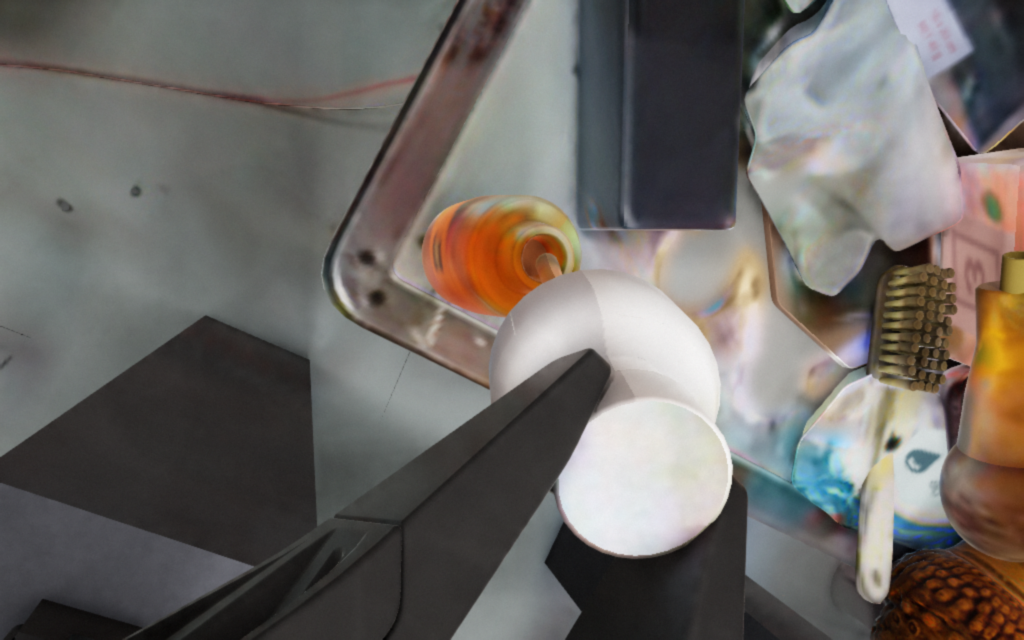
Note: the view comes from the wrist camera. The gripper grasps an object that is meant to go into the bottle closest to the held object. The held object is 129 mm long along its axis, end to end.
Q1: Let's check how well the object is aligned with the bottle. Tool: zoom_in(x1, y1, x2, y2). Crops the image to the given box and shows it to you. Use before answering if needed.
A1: zoom_in(500, 200, 620, 320)
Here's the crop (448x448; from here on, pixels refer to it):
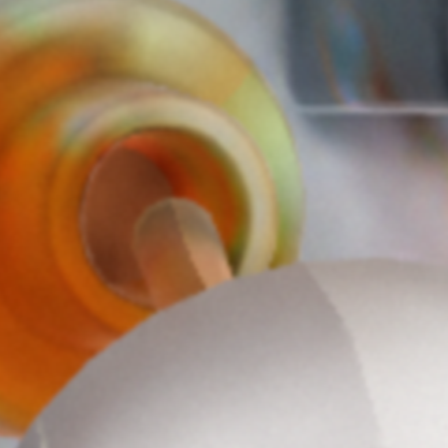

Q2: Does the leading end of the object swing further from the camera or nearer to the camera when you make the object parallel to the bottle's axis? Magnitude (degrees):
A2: nearer, 13°

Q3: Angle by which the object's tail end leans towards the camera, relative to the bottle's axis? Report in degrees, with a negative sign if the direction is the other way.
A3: 13

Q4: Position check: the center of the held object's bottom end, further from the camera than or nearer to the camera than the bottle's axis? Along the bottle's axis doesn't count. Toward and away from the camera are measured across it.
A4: nearer

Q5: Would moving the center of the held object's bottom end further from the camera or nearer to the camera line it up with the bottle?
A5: further

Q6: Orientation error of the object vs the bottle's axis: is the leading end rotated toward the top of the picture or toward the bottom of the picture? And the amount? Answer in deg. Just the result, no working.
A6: up, 10°

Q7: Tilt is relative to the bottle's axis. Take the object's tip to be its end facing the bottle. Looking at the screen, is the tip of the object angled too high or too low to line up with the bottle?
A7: Too high

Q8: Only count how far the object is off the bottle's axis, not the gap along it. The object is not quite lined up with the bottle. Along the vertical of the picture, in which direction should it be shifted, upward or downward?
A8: Upward

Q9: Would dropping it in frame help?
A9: No

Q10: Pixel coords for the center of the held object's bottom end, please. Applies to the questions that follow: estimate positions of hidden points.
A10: [173, 238]

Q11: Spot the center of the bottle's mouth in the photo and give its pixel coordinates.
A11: [166, 218]

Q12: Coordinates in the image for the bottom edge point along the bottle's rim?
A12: [160, 307]

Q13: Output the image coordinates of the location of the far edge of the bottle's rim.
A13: [250, 223]

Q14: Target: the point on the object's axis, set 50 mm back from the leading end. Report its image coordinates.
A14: [249, 393]

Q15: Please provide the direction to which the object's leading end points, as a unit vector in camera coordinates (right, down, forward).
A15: [-0.05, -0.27, 0.96]

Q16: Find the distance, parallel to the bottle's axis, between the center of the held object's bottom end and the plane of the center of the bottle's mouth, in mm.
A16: 7 mm

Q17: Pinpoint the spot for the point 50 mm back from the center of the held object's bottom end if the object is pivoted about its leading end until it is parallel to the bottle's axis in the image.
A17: [438, 257]

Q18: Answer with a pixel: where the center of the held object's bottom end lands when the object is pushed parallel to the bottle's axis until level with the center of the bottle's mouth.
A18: [146, 236]
